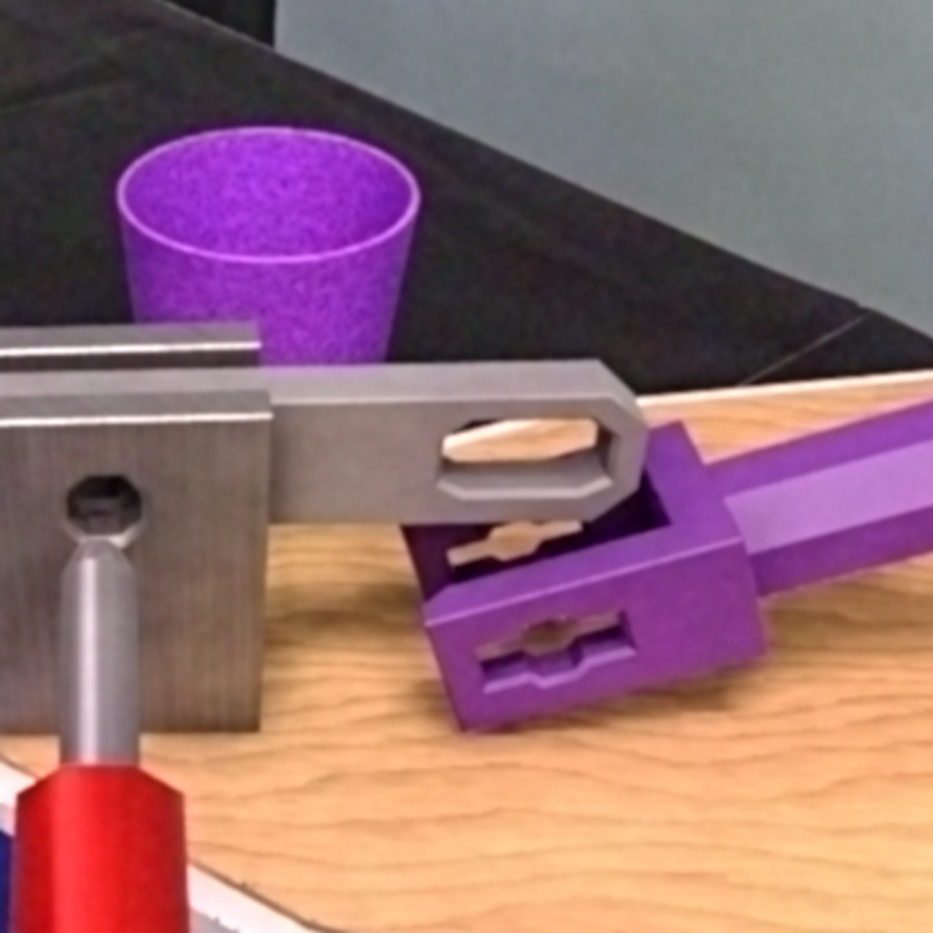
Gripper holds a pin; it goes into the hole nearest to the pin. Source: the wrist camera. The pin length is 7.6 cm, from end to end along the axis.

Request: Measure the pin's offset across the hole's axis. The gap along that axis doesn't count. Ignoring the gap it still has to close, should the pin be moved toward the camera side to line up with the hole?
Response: No
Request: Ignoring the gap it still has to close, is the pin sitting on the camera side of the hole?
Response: Yes
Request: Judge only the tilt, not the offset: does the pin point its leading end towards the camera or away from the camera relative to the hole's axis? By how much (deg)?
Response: towards, 10.4 degrees
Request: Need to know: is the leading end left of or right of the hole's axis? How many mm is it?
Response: left, 1 mm
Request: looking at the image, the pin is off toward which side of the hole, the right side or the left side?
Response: the left side
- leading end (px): (98, 549)
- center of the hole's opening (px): (105, 510)
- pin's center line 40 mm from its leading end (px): (100, 871)
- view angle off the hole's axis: 37.0 degrees
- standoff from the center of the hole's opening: 19 mm
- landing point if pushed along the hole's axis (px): (97, 448)
